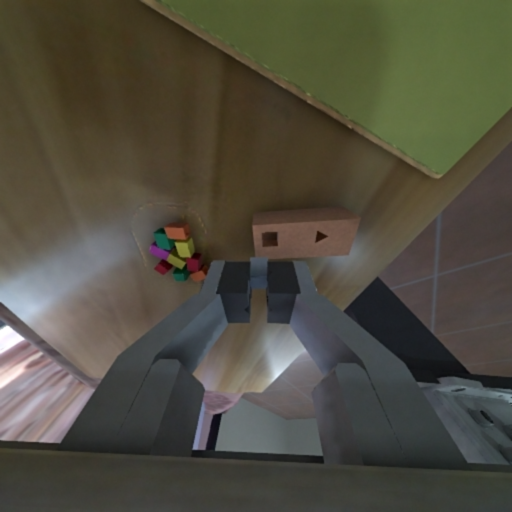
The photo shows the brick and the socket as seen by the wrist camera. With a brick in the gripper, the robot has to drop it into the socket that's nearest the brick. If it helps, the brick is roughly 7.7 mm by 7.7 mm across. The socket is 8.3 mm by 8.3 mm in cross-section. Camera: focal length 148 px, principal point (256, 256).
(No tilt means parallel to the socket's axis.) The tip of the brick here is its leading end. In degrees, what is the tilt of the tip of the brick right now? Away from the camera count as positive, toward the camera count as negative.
-5°
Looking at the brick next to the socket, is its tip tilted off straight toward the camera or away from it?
Its tip is tilted off toward the camera.
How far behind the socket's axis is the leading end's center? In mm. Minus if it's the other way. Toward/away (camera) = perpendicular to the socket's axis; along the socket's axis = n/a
4.1
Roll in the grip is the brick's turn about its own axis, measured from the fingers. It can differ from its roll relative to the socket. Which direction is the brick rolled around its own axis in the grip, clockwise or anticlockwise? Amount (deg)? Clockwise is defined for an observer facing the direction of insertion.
1 deg anticlockwise
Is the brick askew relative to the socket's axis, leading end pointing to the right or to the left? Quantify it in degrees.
0 deg
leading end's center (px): (259, 263)
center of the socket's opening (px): (269, 239)
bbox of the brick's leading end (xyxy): [250, 257, 267, 269]
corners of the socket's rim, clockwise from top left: (261, 232), (278, 231), (278, 246), (262, 246)
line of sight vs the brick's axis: 42 deg
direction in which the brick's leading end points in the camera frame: [0.03, -0.63, 0.77]
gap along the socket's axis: 14.8 mm
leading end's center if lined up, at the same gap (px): (271, 255)
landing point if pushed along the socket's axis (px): (259, 246)
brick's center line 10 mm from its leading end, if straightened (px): (258, 279)
